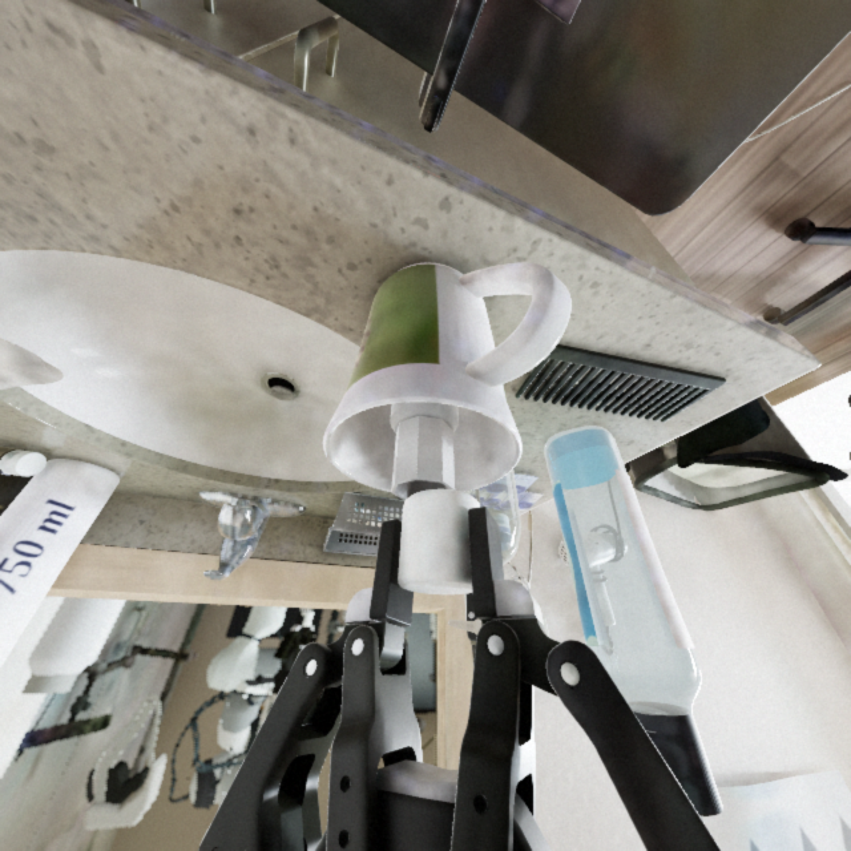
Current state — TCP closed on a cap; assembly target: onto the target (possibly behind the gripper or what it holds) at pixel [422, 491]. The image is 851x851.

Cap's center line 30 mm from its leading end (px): x=441, y=576
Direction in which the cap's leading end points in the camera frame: [0.04, -0.80, 0.60]

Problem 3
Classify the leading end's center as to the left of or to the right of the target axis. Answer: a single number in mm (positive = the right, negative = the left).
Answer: 8.6

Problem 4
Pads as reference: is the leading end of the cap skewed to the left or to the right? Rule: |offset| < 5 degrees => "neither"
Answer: neither
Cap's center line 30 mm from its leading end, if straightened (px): x=442, y=577
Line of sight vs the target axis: 68 degrees
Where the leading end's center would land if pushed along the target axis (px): x=441, y=495

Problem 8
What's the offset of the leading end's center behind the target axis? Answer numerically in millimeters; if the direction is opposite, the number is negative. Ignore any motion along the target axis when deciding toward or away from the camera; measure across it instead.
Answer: 4.0

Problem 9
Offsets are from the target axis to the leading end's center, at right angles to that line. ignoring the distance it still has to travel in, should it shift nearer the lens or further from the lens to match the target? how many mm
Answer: nearer the lens, 4.0 mm
